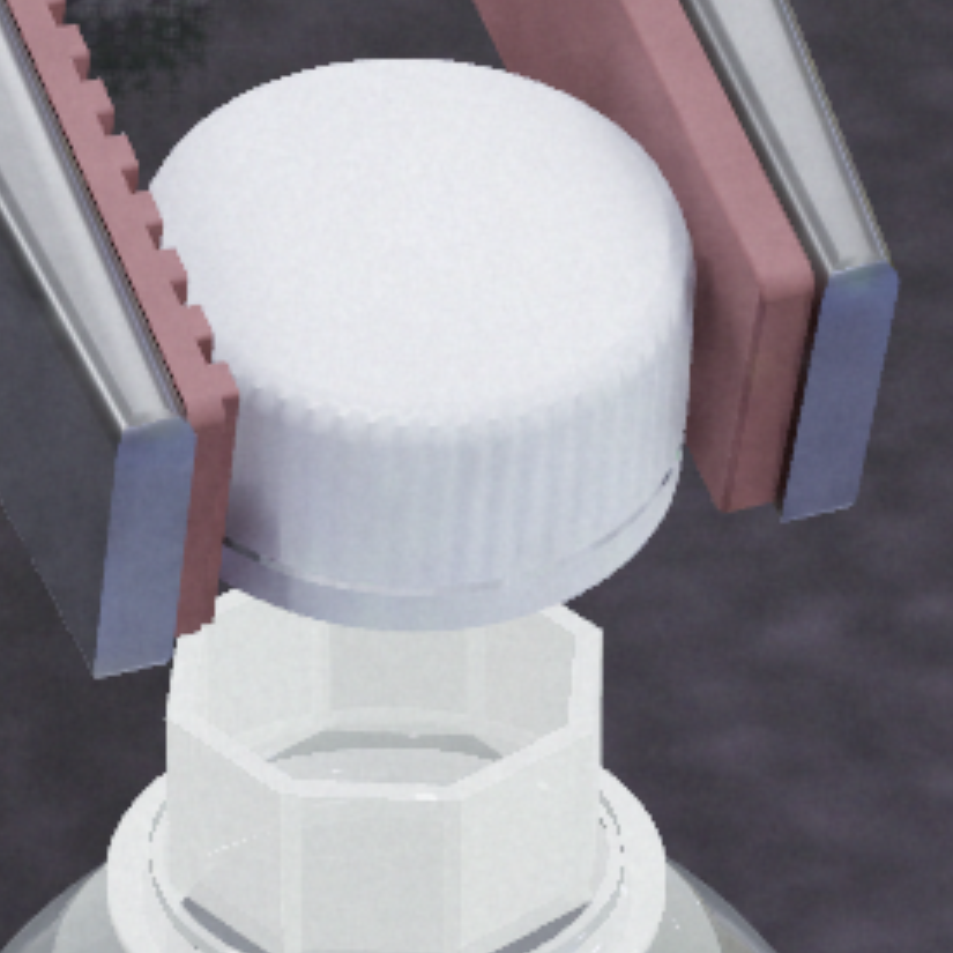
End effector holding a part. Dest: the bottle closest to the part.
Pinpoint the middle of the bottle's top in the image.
(384, 672)

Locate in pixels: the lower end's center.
(402, 436)

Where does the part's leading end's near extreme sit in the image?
(401, 632)

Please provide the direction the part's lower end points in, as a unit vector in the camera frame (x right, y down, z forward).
[-0.02, 0.71, 0.71]

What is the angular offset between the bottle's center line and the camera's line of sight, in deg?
55 deg

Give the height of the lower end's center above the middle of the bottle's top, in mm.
14 mm

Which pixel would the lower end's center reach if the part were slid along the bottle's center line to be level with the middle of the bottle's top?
(403, 651)

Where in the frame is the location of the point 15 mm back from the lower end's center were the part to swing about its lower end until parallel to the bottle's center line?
(402, 203)

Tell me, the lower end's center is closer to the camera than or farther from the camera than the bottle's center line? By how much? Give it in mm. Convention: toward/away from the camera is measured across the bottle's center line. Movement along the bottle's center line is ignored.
farther, 2 mm

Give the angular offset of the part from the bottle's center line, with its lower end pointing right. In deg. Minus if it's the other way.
-3

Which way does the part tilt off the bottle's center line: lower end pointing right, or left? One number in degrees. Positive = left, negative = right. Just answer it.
3

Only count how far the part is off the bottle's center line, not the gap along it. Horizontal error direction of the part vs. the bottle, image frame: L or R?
R

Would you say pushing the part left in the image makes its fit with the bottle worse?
No

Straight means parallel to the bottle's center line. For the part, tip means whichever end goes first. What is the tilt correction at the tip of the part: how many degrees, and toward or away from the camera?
9° toward the camera

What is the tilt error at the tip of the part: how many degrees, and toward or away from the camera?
9° away from the camera
